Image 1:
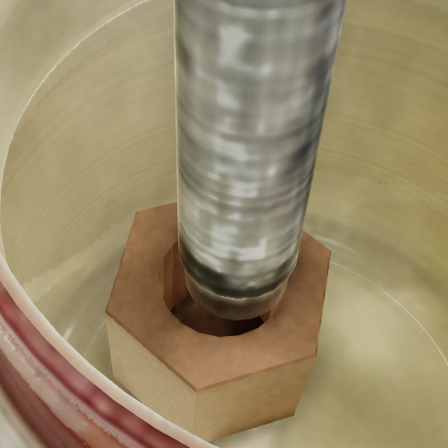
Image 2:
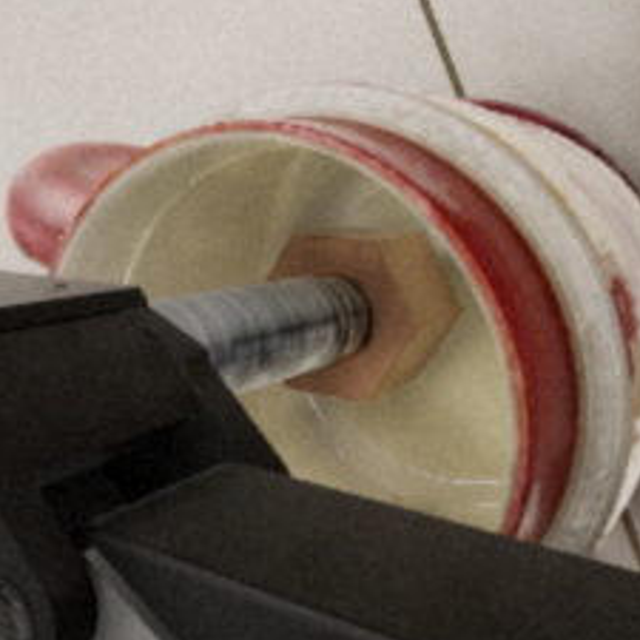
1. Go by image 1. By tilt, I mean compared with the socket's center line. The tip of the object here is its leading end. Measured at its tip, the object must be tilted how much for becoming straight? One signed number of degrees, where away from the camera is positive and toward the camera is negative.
+3°
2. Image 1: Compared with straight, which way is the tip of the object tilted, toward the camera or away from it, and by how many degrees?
Toward the camera, 3°
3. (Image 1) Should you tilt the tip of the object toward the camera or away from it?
away
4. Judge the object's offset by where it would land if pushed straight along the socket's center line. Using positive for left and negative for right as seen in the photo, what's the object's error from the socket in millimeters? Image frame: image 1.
-2.2 mm
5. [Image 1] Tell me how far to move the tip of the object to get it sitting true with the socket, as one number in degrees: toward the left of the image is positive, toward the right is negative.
2°
